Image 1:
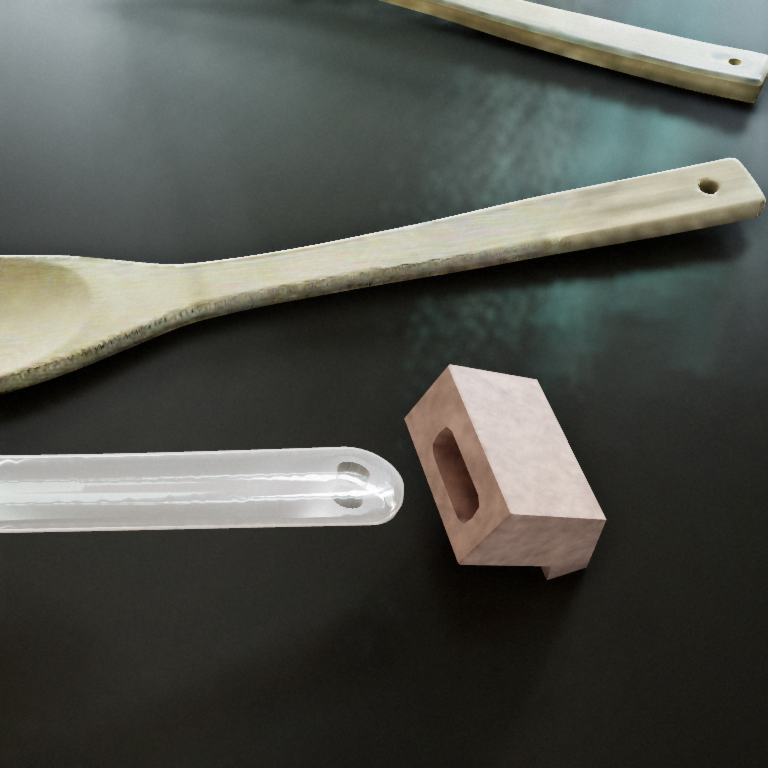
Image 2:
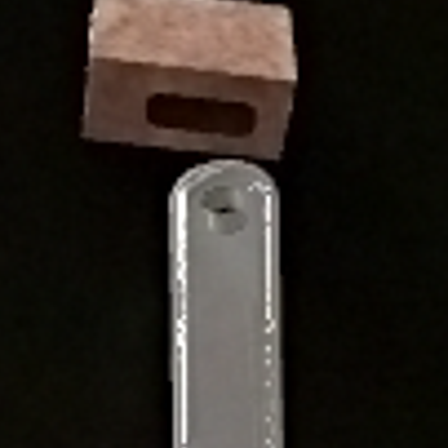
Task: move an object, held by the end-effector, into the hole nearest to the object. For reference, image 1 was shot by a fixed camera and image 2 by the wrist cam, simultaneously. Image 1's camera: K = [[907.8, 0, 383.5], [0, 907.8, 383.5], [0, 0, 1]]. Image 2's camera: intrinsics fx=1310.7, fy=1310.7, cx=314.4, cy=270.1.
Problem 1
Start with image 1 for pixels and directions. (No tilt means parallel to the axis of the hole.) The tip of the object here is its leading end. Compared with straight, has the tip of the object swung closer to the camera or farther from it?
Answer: closer

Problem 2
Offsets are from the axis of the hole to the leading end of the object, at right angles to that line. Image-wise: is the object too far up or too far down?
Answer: Too far down

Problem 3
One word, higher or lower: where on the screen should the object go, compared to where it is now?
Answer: higher

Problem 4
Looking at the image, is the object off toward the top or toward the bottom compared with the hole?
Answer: It's off toward the bottom of the image.

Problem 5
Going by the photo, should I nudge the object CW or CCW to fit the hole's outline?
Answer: Nudge it 17° CW.

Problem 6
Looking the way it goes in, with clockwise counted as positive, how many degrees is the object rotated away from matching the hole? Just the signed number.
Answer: -17

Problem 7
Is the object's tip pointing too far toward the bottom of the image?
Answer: No

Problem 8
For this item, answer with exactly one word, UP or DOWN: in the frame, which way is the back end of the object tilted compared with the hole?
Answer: DOWN

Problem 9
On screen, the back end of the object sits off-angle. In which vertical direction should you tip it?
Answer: Up

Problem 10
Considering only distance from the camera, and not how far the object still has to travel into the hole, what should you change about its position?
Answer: Move it farther from the camera
